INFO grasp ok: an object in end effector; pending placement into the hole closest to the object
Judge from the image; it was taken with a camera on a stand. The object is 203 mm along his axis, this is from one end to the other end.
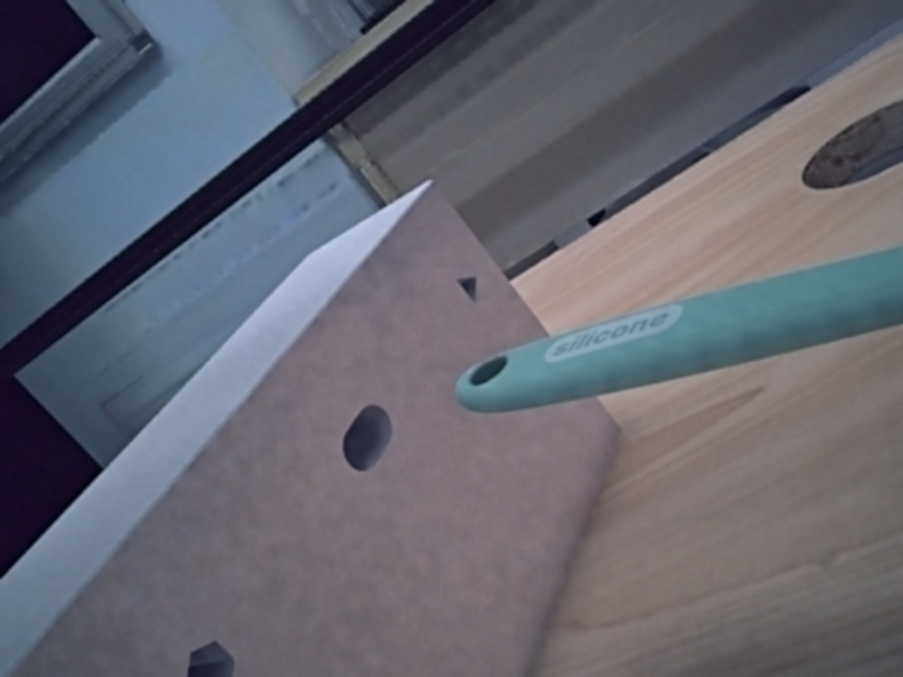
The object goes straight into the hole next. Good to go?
Not yet. Swing the object's back end 6 deg toward the top of the picture and 2 deg nearer to the camera, pivoting on its leading end. Shift the object 1.8 mm toward the bottom of the picture and 1.9 mm further from the camera. Then push it straight in.
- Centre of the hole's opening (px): (368, 437)
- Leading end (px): (461, 391)
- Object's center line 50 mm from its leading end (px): (729, 326)
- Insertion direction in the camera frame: [-0.70, 0.31, 0.64]
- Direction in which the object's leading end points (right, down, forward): [-0.76, 0.22, 0.61]
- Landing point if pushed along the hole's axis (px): (358, 431)
